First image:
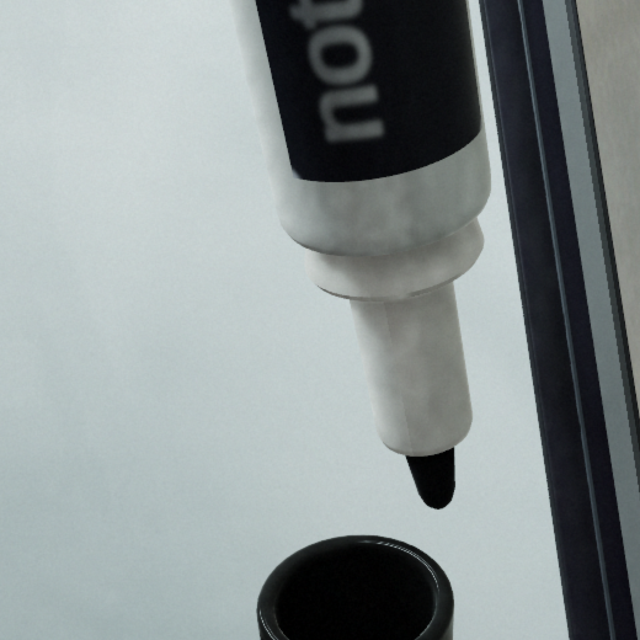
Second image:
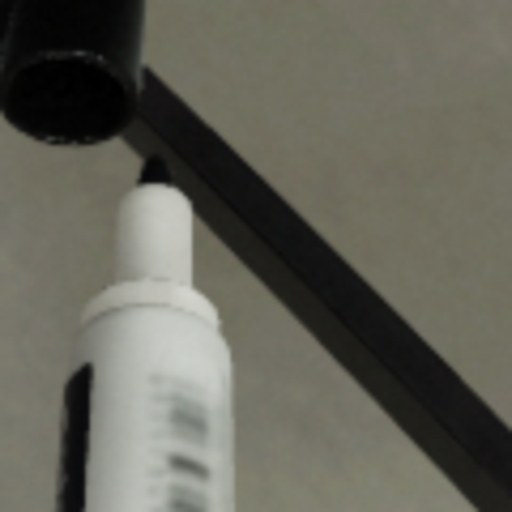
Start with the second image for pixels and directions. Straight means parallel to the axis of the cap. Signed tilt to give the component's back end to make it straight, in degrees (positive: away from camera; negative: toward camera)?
+8°
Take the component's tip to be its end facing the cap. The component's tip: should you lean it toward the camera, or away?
toward
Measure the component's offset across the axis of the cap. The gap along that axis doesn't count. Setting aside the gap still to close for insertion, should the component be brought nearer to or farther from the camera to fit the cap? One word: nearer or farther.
nearer
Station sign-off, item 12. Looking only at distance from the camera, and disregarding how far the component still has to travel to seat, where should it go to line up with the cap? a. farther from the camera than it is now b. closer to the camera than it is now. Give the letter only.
b
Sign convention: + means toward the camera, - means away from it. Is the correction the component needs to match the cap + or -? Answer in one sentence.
The correction is +.
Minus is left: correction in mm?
-9 mm
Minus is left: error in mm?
9 mm
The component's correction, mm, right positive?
-9 mm
